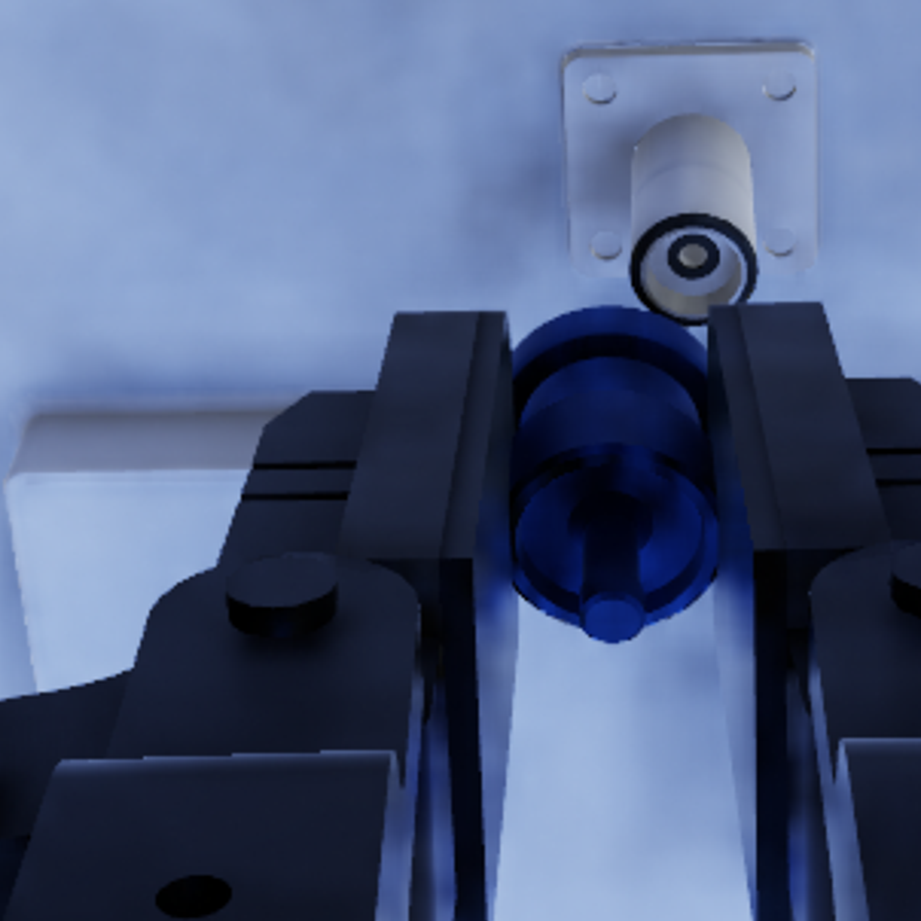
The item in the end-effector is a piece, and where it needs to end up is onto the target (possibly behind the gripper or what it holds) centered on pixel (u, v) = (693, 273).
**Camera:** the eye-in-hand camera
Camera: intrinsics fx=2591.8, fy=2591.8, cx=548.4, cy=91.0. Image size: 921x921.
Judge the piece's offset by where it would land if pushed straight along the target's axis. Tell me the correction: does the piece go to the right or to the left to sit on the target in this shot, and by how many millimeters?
To the right, 5 millimeters
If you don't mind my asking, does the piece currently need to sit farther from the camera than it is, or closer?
closer
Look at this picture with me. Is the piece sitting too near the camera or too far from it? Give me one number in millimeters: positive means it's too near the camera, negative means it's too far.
-6 mm
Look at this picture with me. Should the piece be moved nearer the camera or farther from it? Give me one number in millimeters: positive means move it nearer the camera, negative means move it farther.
+6 mm
